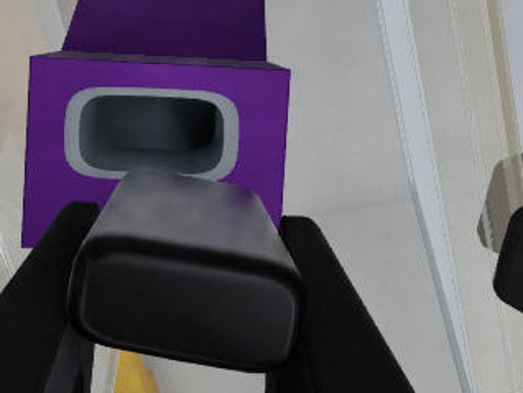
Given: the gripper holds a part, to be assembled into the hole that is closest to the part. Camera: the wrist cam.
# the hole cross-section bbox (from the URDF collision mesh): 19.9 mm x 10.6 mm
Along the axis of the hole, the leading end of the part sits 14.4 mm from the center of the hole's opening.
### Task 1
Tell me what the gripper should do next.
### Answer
Roll the part 7° anticlockwise, as seen from its tail end. Move the part 4.9 mm to the left and 8.3 mm toward the top of the picture. Then slide it straight in.
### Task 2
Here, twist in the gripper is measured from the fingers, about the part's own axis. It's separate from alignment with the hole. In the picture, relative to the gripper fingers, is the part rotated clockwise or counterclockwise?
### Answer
It's rotated clockwise.
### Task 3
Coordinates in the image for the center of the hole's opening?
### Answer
[151, 134]
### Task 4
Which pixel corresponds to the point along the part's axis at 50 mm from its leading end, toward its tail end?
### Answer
[186, 286]
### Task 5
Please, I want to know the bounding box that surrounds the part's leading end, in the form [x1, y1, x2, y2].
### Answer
[114, 168, 262, 253]
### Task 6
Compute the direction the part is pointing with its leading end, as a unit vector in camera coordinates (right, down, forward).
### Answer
[0.06, -0.04, 1.00]
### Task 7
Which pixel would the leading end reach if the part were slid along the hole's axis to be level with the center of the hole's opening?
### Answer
[186, 195]
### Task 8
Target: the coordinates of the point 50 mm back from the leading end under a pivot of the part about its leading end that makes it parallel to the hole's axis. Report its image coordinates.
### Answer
[192, 304]
